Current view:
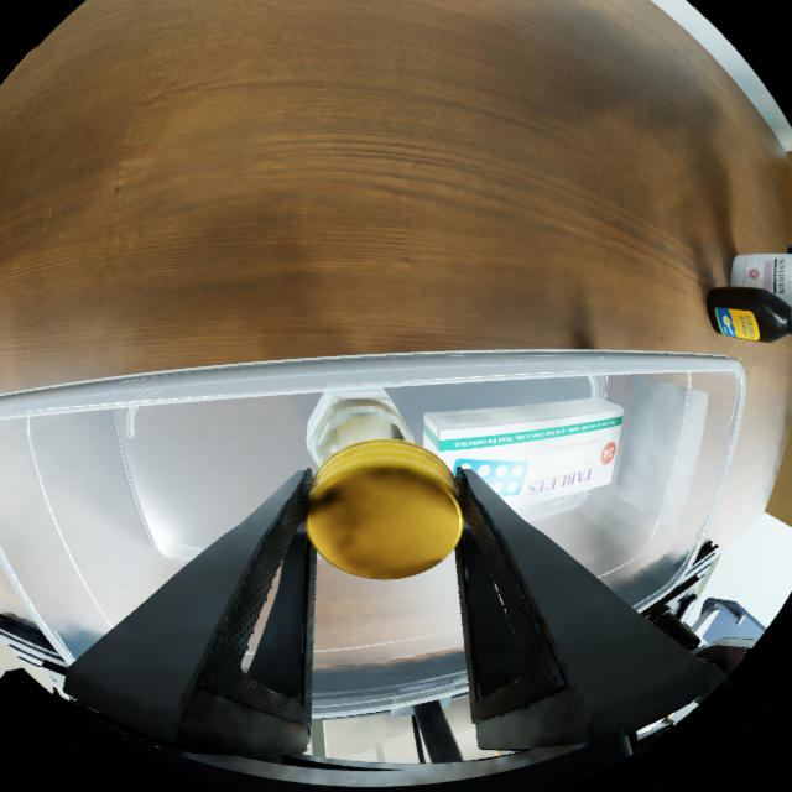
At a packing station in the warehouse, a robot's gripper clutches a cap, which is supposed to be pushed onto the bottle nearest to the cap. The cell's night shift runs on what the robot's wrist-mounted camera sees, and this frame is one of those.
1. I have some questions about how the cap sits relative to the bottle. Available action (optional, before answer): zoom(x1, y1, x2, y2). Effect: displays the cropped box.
zoom(260, 370, 490, 600)
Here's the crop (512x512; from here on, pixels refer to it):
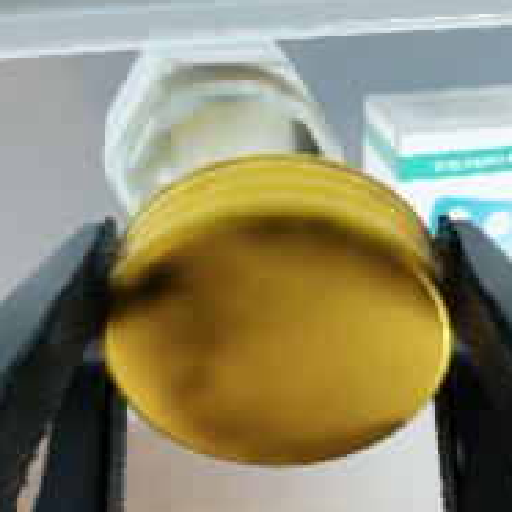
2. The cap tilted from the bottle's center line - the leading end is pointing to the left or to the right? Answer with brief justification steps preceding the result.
Leading end at (277, 297)
10 mm back along its center line: (277, 351)
If it were straight, that would be at (294, 341)
The difference has a component of 19.5 px to the left
At about 8.92 px/mm, that's 19.5 / 8.92 = 2.2 mm
Its tail end leans asin(2.2 / 10) = 13° that way, so its leading end points to the right
Answer: Right
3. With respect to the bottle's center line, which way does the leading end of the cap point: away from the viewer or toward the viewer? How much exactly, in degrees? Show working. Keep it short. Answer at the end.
Leading end at (277, 297)
10 mm back along its center line: (277, 351)
If it were straight, that would be at (294, 341)
The difference has a component of 5.0 px away from the viewer
At about 7.1 px/mm, that's 5.0 / 7.1 = 0.7 mm
Its tail end leans asin(0.7 / 10) = 4° that way, so its leading end points toward the viewer
Answer: Toward, 4°
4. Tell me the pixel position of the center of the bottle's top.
(236, 196)
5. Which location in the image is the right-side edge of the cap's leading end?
(440, 258)
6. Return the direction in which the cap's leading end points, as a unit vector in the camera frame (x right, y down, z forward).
[-0.03, -0.35, 0.94]
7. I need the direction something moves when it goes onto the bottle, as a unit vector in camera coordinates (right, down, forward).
[-0.22, -0.22, 0.95]
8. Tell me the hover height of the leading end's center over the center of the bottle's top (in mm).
32.8 mm
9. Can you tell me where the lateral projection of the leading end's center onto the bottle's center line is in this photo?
(274, 299)
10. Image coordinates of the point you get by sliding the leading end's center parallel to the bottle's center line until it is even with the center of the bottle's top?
(239, 195)
